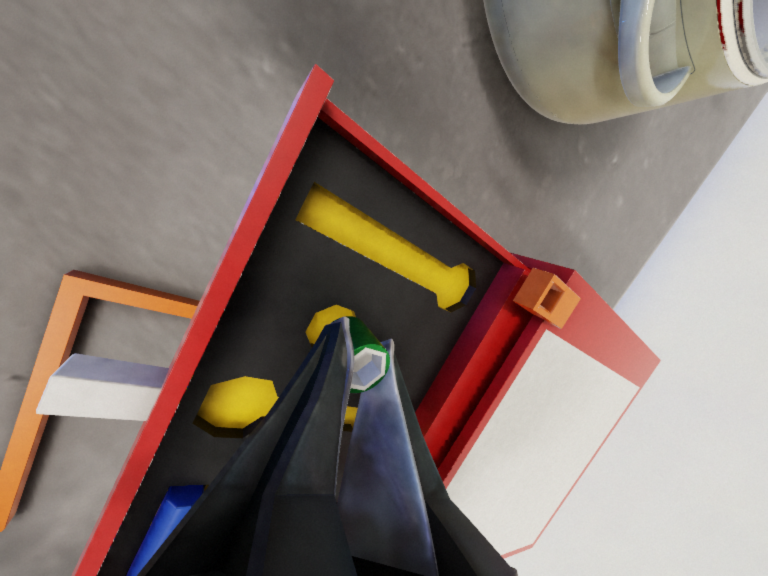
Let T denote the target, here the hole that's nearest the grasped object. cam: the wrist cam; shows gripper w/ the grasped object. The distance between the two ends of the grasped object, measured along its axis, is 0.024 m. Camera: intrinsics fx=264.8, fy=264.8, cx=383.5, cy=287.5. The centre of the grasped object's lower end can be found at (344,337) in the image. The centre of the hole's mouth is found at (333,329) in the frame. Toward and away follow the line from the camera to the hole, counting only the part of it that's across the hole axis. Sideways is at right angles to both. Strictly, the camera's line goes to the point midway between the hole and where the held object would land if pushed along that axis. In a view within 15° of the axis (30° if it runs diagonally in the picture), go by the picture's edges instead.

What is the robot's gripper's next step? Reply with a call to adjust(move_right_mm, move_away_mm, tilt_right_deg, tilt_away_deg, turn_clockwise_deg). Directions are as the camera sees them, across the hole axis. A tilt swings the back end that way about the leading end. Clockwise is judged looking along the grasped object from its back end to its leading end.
adjust(-2.4, -1.5, 0, -2, 0)
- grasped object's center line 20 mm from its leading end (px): (361,363)
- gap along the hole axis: 8.1 mm
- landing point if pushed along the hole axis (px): (339,329)
